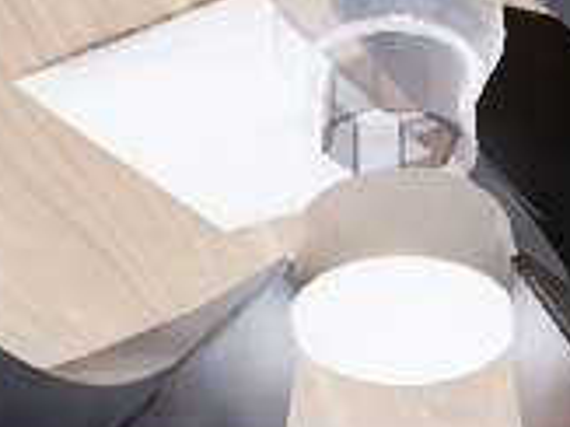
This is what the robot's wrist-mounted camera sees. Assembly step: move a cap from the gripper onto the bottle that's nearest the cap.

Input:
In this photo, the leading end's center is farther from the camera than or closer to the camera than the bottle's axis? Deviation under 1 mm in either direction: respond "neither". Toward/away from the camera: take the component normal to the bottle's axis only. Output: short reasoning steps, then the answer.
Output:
Leading end at [403, 239], bottle at [390, 145]
Gap along the axis ≈ 21.2 mm
Pushed straight on, it lands at [401, 136]
Its miss has a component of 8.5 px closer to the camera
Scale that way ≈ 2.98 px/mm
Offset = 8.5 / 2.98 = 2.9 mm
Answer: Closer

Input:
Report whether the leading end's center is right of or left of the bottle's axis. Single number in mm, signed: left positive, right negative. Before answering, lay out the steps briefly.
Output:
Leading end at [403, 239], bottle at [390, 145]
Gap along the axis ≈ 21.2 mm
Pushed straight on, it lands at [401, 136]
Its miss has a component of 11.9 px right
Scale that way ≈ 5.42 px/mm
Offset = 11.9 / 5.42 = 2.2 mm
Answer: -2.2

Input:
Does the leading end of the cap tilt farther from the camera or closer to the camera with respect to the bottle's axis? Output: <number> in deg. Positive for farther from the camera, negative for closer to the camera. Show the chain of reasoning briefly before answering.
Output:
If it were straight, the cap would be seen about 63° from end-on
It's seen about 51° from end-on
Its back end leans 63 - 51 = 12° closer to the camera, so its leading end points farther from the camera
Answer: 12
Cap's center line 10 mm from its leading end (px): [403, 286]
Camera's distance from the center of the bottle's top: 18.1 cm
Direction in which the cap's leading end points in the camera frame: [0.01, -0.75, 0.66]
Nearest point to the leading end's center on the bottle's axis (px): [391, 247]
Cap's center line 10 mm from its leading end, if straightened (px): [404, 292]
